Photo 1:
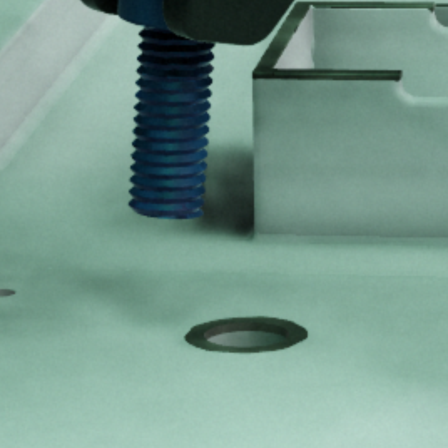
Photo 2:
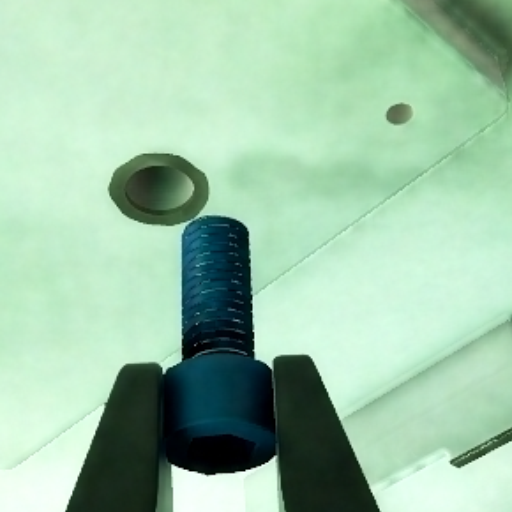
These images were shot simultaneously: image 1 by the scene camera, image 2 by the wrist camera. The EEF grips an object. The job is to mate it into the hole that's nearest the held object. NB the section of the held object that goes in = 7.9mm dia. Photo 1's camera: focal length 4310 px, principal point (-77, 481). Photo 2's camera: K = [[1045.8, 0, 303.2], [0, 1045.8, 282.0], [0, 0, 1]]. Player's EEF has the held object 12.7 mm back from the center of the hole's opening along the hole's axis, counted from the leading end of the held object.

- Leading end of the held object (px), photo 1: (165, 211)
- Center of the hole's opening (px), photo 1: (246, 334)
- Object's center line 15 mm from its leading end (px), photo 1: (175, 68)
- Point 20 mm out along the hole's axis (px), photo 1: (243, 147)
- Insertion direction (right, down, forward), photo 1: [0.04, 0.95, 0.32]
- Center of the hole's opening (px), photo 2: (159, 191)
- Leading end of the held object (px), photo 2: (215, 233)
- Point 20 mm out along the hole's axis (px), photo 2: (158, 312)
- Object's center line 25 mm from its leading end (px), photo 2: (220, 425)
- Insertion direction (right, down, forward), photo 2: [-0.09, -0.76, 0.65]
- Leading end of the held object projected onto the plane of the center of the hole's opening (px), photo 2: (212, 159)
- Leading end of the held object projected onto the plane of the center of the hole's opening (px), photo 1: (168, 328)
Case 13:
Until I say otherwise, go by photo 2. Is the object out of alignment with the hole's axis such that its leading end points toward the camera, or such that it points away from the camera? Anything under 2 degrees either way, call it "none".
Toward
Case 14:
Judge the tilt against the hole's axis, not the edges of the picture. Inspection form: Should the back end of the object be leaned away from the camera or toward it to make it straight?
The back end should be leaned 5° toward the camera.
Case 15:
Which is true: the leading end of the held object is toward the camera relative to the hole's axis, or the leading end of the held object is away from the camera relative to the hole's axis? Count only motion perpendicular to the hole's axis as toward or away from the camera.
Toward
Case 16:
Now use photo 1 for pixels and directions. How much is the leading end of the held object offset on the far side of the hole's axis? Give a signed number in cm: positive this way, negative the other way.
0.28
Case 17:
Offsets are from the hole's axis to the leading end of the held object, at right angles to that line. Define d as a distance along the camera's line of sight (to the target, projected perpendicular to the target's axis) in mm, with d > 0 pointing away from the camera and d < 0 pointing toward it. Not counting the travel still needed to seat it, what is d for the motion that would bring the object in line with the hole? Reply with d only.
-2.8
